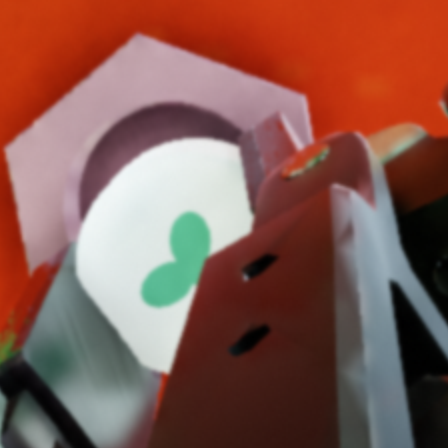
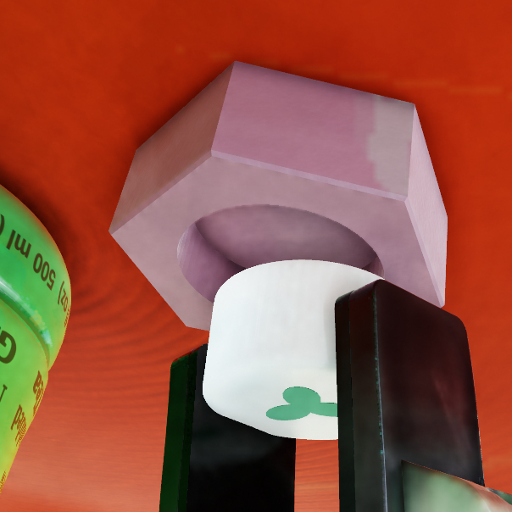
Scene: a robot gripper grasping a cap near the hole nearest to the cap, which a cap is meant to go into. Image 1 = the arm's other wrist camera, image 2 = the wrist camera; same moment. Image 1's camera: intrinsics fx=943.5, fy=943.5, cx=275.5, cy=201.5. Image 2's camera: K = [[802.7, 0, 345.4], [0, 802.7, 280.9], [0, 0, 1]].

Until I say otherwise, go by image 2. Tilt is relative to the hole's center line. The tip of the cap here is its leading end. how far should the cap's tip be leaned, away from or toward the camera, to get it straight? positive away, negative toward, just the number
+3.9°
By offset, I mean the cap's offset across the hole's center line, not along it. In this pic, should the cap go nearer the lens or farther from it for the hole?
Nearer
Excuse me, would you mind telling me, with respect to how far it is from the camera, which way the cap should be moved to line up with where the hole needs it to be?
Nearer the camera
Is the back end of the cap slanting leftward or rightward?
It slants rightward.
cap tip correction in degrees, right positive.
3.5
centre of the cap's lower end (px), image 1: (199, 240)
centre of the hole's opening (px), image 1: (169, 209)
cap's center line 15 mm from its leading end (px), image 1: (191, 266)
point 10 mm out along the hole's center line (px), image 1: (158, 216)
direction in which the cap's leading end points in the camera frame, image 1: [-0.01, -0.18, 0.98]
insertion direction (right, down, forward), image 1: [0.03, -0.10, 0.99]
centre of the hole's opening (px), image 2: (280, 272)
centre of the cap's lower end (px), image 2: (313, 308)
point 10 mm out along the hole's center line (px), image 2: (271, 327)
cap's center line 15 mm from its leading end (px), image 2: (306, 399)
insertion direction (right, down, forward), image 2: [0.10, -0.82, 0.57]
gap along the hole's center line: 3.8 mm
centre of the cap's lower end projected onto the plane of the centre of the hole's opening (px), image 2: (316, 288)
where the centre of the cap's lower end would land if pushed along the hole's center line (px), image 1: (202, 237)
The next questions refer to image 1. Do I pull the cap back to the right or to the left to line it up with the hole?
left
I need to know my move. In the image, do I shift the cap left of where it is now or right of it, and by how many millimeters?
Left of it, 5.0 mm
